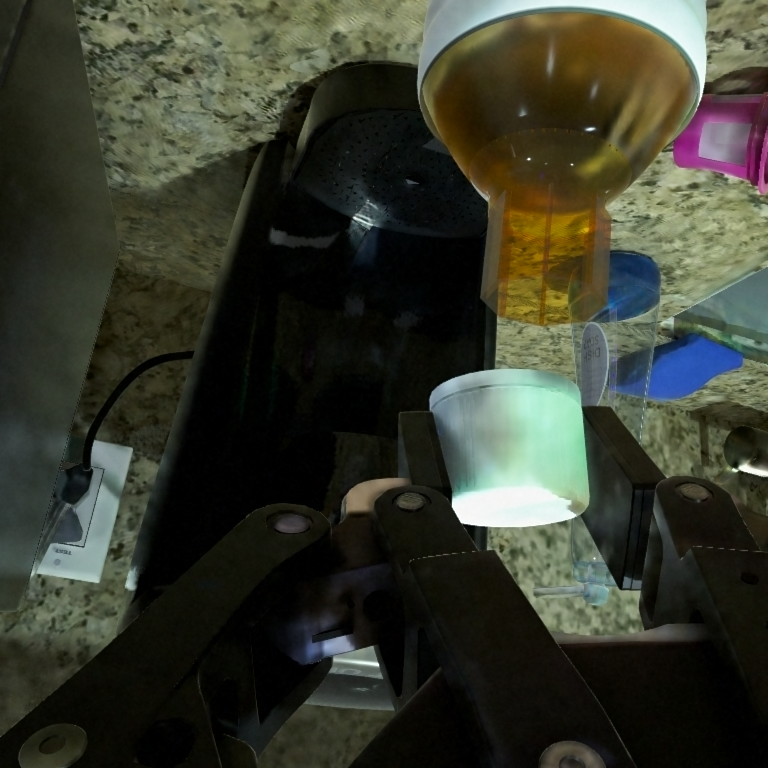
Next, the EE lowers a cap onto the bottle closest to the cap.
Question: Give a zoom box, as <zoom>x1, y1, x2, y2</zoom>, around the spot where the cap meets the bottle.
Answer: <zoom>360, 240, 710, 590</zoom>
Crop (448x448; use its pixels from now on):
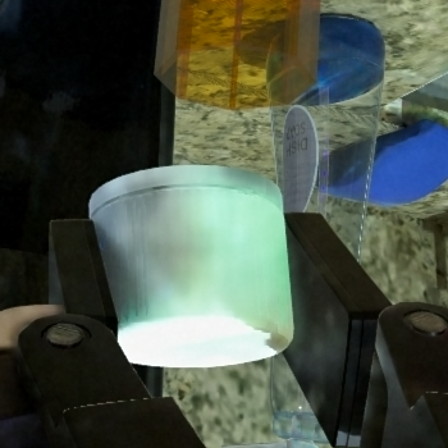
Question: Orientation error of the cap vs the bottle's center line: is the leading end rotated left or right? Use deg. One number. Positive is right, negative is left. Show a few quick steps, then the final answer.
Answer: Leading end at [183, 201]
20 mm back along its center line: [188, 318]
If it were straight, that would be at [173, 320]
The difference has a component of 15.2 px right
At about 6.36 px/mm, that's 15.2 / 6.36 = 2.4 mm
Its tail end leans asin(2.4 / 20) = 7° that way, so its leading end points left
=> -7
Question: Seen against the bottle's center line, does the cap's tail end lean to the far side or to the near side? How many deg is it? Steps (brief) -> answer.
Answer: Leading end at [183, 201]
20 mm back along its center line: [188, 318]
If it were straight, that would be at [173, 320]
The difference has a component of 1.7 px to the near side
At about 1.27 px/mm, that's 1.7 / 1.27 = 1.3 mm
Its tail end leans asin(1.3 / 20) = 4° that way, so its leading end points to the far side
=> 4° to the near side
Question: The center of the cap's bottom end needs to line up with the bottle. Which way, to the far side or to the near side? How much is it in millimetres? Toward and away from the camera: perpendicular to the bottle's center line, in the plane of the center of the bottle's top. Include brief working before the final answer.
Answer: Leading end at [183, 201], bottle at [233, 78]
Gap along the axis ≈ 21.4 mm
Pushed straight on, it lands at [194, 84]
Its miss has a component of 8.7 px to the far side
Scale that way ≈ 2.49 px/mm
Offset = 8.7 / 2.49 = 3.5 mm
=> 3.5 mm to the near side
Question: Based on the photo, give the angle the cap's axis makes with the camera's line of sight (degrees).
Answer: 68
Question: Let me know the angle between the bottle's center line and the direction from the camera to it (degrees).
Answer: 65
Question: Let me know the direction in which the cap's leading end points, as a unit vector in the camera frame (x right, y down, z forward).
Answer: [0.02, -0.92, 0.39]
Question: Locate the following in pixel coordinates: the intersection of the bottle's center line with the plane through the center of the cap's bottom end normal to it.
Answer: [224, 198]
